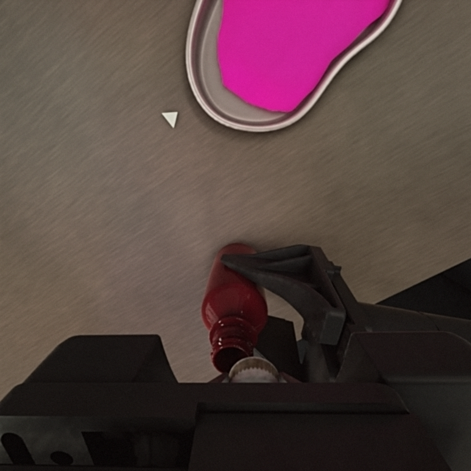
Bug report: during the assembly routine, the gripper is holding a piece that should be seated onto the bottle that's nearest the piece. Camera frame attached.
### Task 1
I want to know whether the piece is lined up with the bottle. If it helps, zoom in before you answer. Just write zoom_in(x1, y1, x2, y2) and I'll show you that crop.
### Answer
zoom_in(210, 300, 340, 430)
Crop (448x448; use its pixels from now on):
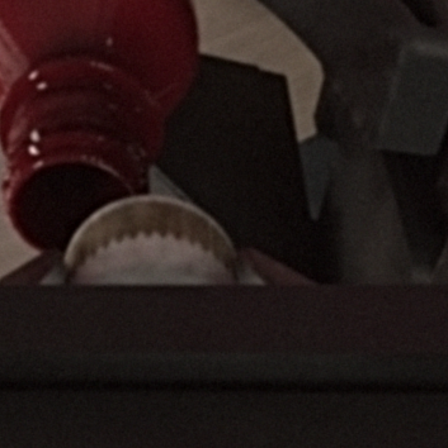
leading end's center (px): (150, 275)
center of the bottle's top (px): (74, 210)
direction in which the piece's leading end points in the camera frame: [0.03, -0.12, 0.99]
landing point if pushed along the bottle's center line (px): (149, 243)
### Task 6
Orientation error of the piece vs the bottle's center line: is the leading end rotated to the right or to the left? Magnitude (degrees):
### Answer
left, 0.2°
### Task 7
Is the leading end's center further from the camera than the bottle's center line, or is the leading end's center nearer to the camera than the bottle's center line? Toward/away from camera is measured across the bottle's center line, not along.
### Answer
further
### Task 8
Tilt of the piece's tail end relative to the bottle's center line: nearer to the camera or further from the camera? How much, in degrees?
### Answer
nearer, 12.1°
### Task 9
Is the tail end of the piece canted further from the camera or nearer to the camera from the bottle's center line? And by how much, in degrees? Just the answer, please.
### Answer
nearer, 12.1°
